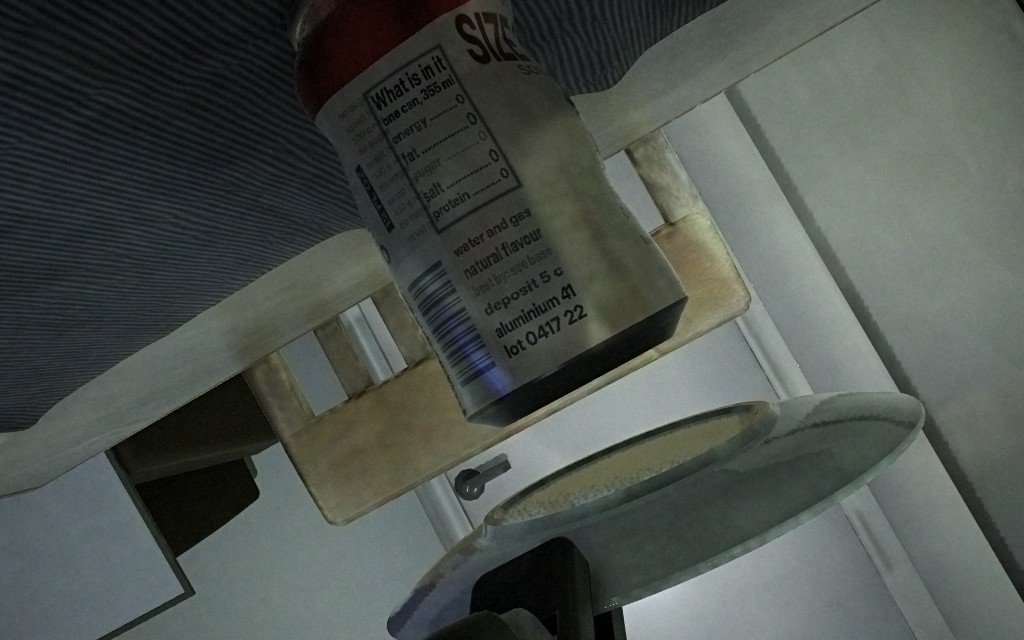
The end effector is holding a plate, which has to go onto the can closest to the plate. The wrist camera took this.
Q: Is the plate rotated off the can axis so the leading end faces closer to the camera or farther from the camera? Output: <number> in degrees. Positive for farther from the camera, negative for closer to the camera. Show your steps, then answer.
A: Leading end at (623, 459)
10 mm back along its center line: (639, 496)
If it were straight, that would be at (642, 495)
The difference has a component of 0.2 px farther from the camera
At about 0.6 px/mm, that's 0.2 / 0.6 = 0.3 mm
Its back end leans asin(0.3 / 10) = 2° that way, so its leading end points closer to the camera
=> -2
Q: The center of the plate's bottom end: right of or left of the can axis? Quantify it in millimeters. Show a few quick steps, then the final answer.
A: Leading end at (623, 459), can at (583, 384)
Gap along the axis ≈ 21.7 mm
Pushed straight on, it lands at (582, 384)
Its miss has a component of 0.8 px left
Scale that way ≈ 3.82 px/mm
Offset = 0.8 / 3.82 = 0.2 mm
=> Left, 0.2 mm
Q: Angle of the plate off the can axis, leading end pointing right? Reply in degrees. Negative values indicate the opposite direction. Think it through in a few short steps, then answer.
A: Leading end at (623, 459)
10 mm back along its center line: (639, 496)
If it were straight, that would be at (642, 495)
The difference has a component of 3.7 px left
At about 3.94 px/mm, that's 3.7 / 3.94 = 0.9 mm
Its back end leans asin(0.9 / 10) = 5° that way, so its leading end points right
=> 5
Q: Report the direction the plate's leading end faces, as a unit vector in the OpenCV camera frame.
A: [-0.39, -0.92, 0.06]
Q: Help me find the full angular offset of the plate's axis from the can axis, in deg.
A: 6 degrees
